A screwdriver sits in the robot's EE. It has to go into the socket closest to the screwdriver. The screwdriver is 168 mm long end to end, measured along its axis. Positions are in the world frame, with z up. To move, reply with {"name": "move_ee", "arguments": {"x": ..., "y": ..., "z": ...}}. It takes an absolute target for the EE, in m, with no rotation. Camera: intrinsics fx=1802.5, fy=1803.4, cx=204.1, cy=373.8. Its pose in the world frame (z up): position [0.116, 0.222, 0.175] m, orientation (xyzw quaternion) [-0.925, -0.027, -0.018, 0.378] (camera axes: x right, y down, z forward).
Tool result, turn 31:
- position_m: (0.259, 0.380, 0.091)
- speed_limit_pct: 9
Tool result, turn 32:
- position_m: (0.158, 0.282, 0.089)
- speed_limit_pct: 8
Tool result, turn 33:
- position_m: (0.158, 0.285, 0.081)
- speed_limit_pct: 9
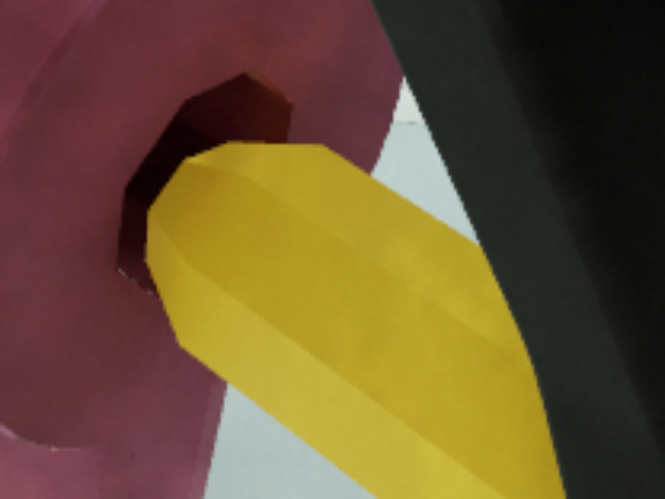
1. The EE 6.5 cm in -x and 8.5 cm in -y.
{"name": "move_ee", "arguments": {"x": 0.093, "y": 0.200, "z": 0.081}}

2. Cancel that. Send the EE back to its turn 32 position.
{"name": "move_ee", "arguments": {"x": 0.158, "y": 0.282, "z": 0.089}}

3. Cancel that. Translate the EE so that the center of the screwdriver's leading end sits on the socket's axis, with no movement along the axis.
{"name": "move_ee", "arguments": {"x": 0.159, "y": 0.286, "z": 0.082}}
